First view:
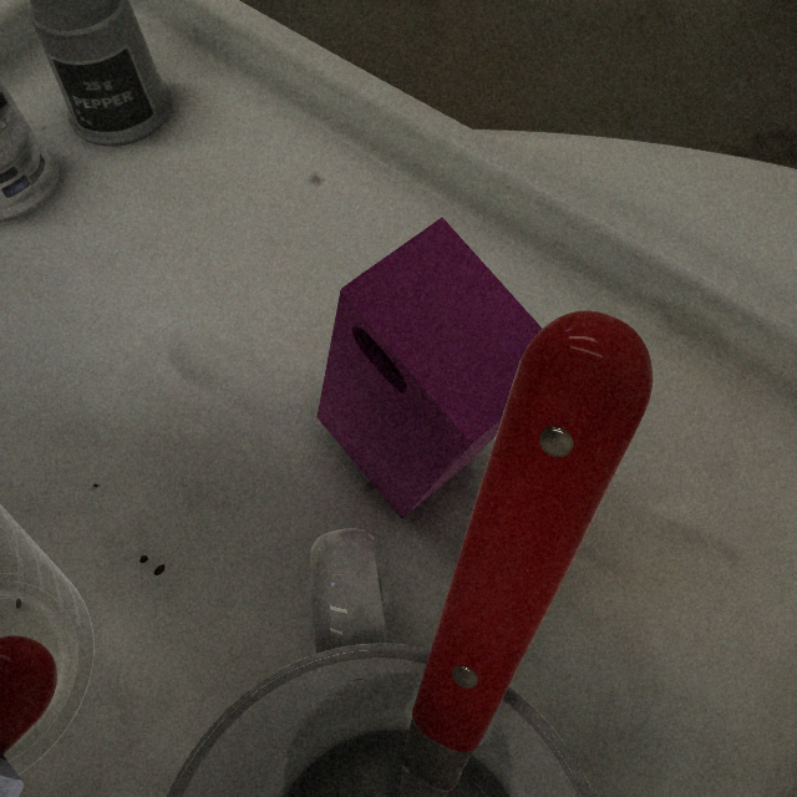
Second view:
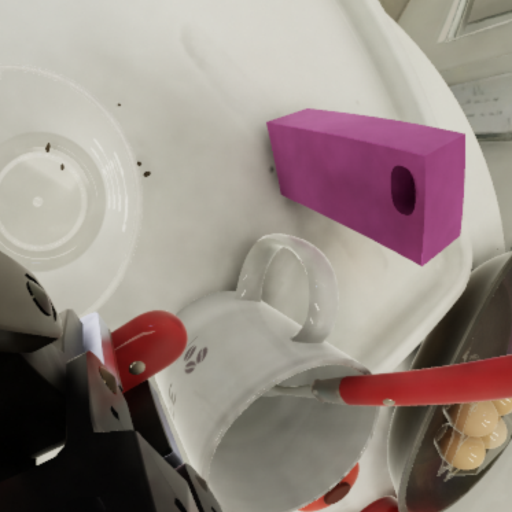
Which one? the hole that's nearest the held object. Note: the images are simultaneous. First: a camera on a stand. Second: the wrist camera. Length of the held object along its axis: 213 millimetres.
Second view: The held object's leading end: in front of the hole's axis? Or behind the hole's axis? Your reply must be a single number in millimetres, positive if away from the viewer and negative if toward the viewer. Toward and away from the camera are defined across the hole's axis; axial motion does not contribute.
3

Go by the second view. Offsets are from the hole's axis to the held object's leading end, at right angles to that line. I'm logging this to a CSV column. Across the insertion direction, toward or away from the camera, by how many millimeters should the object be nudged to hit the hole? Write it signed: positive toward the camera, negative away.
3

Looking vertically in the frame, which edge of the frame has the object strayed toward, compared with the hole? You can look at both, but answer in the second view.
The bottom edge

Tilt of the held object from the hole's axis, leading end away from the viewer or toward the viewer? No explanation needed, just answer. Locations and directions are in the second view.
toward

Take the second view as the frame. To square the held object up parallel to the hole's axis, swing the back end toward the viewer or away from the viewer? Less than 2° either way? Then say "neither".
toward

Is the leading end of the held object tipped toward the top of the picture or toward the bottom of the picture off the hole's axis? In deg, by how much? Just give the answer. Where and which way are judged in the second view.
9° up
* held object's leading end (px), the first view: (44, 646)
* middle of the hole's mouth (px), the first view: (379, 359)
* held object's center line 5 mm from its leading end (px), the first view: (23, 666)
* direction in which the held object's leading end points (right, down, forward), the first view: [0.64, -0.68, 0.37]
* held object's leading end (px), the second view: (182, 322)
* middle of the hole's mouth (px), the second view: (402, 190)
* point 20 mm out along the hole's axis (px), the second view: (367, 211)
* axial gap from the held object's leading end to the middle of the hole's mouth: 90 mm
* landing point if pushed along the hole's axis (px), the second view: (403, 205)
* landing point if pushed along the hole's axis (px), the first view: (395, 377)

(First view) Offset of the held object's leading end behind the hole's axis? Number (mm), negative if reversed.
-1
